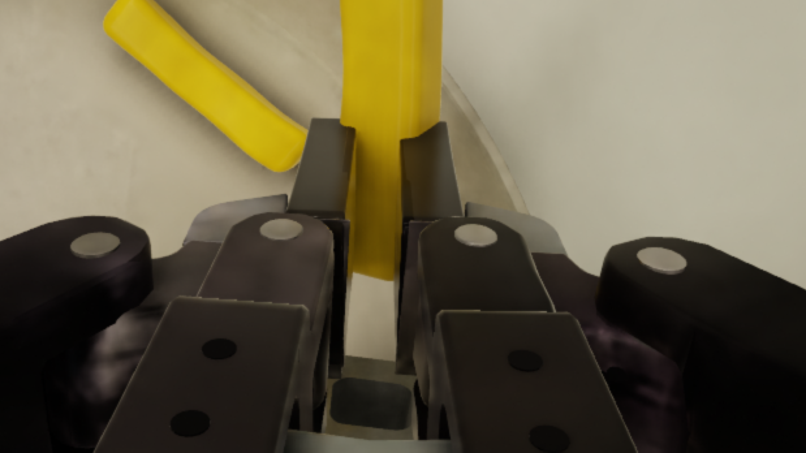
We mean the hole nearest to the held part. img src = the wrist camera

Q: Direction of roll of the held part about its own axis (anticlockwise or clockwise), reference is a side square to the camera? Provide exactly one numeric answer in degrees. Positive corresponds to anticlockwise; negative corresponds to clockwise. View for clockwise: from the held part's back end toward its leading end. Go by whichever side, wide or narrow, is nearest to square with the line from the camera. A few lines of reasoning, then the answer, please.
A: Across its leading end, its midline runs from (348, 264) to (414, 279)
Square to the camera, that would run from (344, 270) to (417, 273)
So it's rolled about 24° clockwise
=> -24

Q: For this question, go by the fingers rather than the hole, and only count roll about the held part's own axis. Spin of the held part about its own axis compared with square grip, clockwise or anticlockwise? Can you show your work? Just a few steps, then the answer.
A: Across its leading end, its midline runs from (348, 264) to (414, 279)
Square in the fingers, that would run from (344, 270) to (417, 273)
So it's rolled about 25° clockwise
=> clockwise

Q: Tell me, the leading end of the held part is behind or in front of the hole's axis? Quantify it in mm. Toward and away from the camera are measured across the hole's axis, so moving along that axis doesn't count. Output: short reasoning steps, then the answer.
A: Leading end at (381, 271), hole at (371, 403)
Gap along the axis ≈ 28.8 mm
Pushed straight in, it lands at (356, 413)
Its miss has a component of 13.0 px toward the viewer
Scale that way ≈ 3.72 px/mm
Offset = 13.0 / 3.72 = 3.5 mm
=> 3.5 mm in front

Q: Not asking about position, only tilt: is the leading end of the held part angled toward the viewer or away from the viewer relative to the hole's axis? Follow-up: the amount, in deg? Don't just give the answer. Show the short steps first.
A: If it were straight, the held part would be seen about 59° from end-on
It's seen about 66° from end-on
Its back end leans 66 - 59 = 7° away from the viewer, so its leading end points toward the viewer
=> 7 degrees toward

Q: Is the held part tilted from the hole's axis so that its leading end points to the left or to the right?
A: right

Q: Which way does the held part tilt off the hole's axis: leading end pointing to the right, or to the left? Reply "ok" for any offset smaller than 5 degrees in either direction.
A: right

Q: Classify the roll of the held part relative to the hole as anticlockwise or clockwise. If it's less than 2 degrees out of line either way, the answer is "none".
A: clockwise

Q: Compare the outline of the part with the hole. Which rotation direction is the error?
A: Clockwise

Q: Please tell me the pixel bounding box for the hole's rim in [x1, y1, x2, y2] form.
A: [329, 377, 412, 429]

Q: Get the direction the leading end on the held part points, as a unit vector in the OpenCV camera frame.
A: [-0.02, 0.95, 0.31]
